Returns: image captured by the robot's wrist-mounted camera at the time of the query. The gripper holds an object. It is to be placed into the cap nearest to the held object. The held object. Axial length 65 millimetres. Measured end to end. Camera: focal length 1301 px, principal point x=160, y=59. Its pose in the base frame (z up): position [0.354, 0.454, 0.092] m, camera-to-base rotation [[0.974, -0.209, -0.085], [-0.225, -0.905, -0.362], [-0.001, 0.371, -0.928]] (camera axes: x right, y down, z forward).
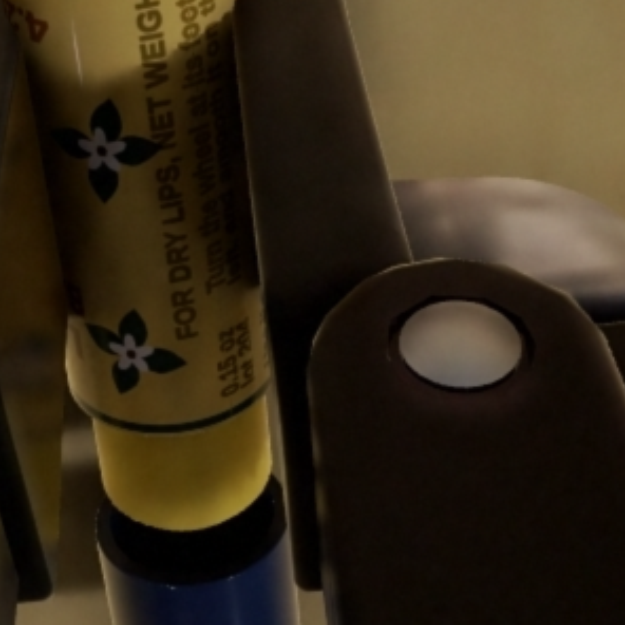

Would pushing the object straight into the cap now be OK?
Not yet. Swing the object's rear end 4° further from the camera, pivoting on its leading end. Then guide it straight in.
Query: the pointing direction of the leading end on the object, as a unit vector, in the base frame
[-0.12, -0.99, -0.07]
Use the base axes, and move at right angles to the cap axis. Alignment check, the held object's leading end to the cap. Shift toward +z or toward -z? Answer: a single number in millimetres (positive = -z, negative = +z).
0
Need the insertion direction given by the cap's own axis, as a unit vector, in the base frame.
[-0.11, -0.99, 0.00]
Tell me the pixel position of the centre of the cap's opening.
x=191, y=512
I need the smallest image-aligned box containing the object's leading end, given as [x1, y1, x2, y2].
[105, 421, 272, 544]
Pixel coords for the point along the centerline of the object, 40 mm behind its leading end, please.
x=129, y=24
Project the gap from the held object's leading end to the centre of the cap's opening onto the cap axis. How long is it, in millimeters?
4 mm
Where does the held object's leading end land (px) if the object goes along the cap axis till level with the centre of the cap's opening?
x=193, y=516
